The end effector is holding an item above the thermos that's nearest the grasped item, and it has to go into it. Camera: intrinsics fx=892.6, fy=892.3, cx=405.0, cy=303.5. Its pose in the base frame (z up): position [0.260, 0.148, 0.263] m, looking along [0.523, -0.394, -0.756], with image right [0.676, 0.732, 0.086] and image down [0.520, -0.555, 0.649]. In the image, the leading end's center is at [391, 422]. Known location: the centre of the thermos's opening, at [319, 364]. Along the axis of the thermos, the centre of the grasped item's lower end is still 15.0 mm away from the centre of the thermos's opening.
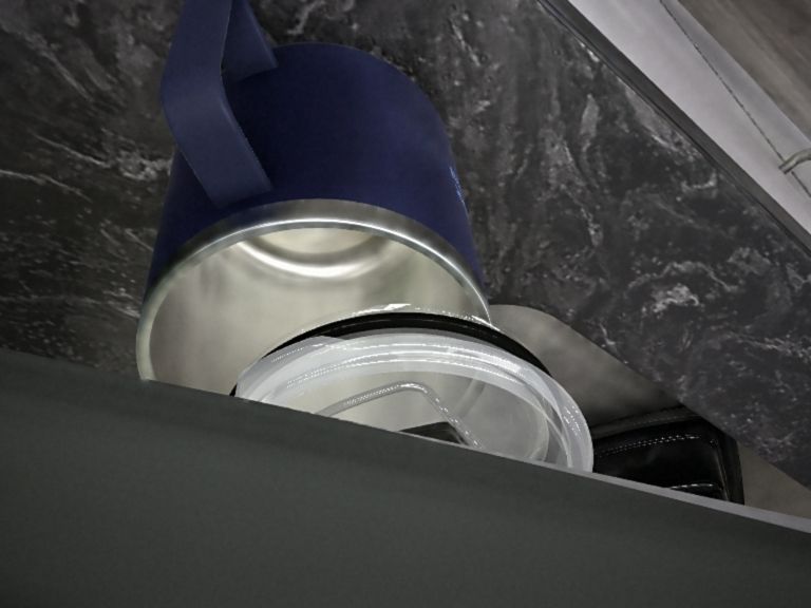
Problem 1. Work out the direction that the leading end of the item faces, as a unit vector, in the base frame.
[0.01, 0.00, -1.00]

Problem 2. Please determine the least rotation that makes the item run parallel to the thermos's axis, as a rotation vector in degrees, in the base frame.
[0, 0, 0]

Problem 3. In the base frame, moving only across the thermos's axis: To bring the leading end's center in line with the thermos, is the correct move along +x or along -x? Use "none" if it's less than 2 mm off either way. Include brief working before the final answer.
Move right ≈ -17.0 mm, along [0.67, 0.74, 0.00]
Move farther from the camera ≈ -6.6 mm, along [0.74, -0.67, 0.00]
x: -17.0 × 0.67 + -6.6 × 0.74 = -16.3 mm
Final answer: -x

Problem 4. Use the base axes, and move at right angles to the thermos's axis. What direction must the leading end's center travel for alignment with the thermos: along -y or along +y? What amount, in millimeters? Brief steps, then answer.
Move right ≈ -17.0 mm, along [0.67, 0.74, 0.00]
Move farther from the camera ≈ -6.6 mm, along [0.74, -0.67, 0.00]
y: -17.0 × 0.74 + -6.6 × -0.67 = -8.2 mm
Final answer: 8.2 mm -y

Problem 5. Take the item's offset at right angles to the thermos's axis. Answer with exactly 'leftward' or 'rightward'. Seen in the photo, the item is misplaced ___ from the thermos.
rightward

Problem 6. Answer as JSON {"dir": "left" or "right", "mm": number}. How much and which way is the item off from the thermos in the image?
{"dir": "right", "mm": 17.0}

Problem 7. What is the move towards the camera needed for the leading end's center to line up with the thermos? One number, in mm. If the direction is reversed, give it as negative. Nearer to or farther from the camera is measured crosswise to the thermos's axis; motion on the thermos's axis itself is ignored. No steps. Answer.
6.6

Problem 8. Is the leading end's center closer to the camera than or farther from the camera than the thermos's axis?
farther

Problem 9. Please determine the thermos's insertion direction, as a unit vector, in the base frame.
[0.00, 0.00, -1.00]

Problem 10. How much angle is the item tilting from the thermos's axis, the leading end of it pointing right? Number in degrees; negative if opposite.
0
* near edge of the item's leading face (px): [388, 299]
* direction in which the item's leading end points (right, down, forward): [-0.08, -0.65, 0.76]
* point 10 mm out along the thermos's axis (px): [319, 393]
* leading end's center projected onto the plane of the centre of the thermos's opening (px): [387, 378]
